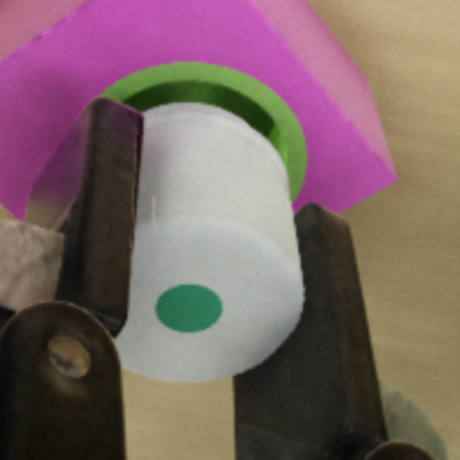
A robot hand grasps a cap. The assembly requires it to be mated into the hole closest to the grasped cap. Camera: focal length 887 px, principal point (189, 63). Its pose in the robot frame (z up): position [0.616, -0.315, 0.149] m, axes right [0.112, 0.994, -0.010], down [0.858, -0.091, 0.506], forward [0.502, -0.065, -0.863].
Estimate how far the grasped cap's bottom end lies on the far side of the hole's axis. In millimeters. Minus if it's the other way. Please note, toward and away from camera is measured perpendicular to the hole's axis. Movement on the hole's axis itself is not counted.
-2.3
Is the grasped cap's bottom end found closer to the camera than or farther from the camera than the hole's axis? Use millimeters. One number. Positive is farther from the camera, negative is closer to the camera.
-2.3
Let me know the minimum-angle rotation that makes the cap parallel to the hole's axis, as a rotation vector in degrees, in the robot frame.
[1, -1, 0]
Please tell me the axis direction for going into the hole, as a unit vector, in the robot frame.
[0.00, 0.00, -1.00]
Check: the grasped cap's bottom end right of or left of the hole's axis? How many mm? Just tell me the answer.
0.4 mm left
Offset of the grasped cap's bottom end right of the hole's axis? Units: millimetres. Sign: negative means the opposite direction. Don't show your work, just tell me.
-0.4
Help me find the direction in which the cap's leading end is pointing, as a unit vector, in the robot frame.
[-0.01, -0.02, -1.00]
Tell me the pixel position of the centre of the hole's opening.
(188, 163)
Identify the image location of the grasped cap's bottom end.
(186, 170)
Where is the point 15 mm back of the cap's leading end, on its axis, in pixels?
(187, 235)
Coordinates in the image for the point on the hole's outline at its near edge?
(190, 80)
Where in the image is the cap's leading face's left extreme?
(103, 170)
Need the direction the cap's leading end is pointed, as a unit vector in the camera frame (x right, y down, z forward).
[-0.02, -0.51, 0.86]
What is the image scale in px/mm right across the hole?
6.2
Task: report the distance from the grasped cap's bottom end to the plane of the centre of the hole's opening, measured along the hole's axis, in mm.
4.9
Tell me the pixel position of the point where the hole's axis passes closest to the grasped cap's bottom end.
(188, 182)
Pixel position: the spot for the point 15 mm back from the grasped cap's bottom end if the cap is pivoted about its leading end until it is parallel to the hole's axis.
(184, 235)
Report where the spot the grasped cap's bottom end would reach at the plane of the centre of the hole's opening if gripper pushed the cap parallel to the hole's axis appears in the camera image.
(186, 152)
